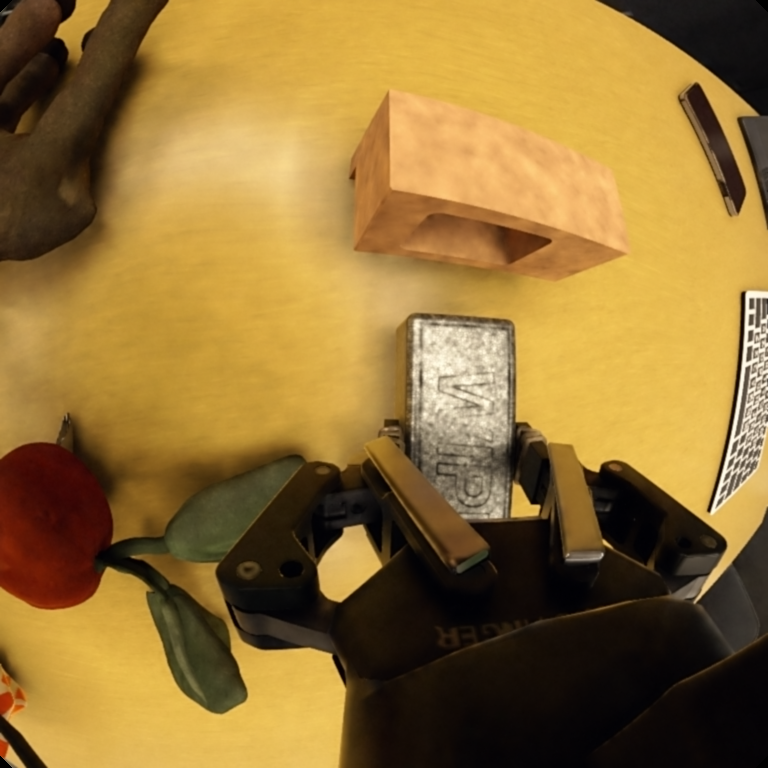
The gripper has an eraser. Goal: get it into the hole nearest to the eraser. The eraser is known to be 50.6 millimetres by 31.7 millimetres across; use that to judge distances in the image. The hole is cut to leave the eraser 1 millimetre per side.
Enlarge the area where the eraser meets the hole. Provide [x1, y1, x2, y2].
[280, 190, 690, 600]
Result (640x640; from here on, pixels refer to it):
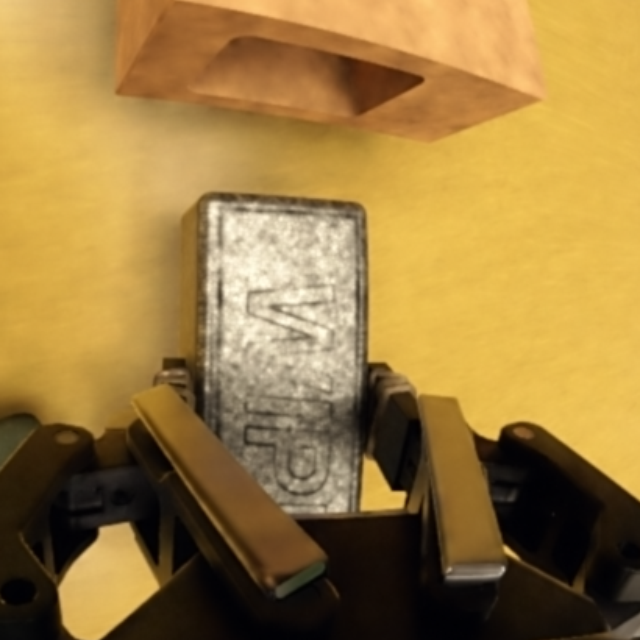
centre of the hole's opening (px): x=307, y=81
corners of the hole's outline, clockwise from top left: x=235, y=32, x=431, y=78, x=355, y=118, x=183, y=91
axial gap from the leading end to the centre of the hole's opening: 23.5 mm
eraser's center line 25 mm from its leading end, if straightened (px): x=273, y=288
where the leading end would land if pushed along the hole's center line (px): x=268, y=129

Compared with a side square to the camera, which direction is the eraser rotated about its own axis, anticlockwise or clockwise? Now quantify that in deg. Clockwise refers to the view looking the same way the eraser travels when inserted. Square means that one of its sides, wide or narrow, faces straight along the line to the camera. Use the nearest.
clockwise, 19°
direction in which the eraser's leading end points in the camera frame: [0.01, -1.00, 0.04]

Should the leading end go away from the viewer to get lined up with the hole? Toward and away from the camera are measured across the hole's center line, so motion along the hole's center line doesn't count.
no

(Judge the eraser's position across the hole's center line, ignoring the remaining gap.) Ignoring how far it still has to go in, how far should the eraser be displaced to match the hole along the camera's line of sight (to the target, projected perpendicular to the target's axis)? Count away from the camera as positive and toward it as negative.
-35.0 mm
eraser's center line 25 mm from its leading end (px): x=272, y=288
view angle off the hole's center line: 66°

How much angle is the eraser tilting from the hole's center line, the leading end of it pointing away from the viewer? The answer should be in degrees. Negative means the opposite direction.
0
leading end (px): x=271, y=204

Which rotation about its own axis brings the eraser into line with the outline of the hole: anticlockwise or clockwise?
clockwise

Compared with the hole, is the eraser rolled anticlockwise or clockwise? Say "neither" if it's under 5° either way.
anticlockwise
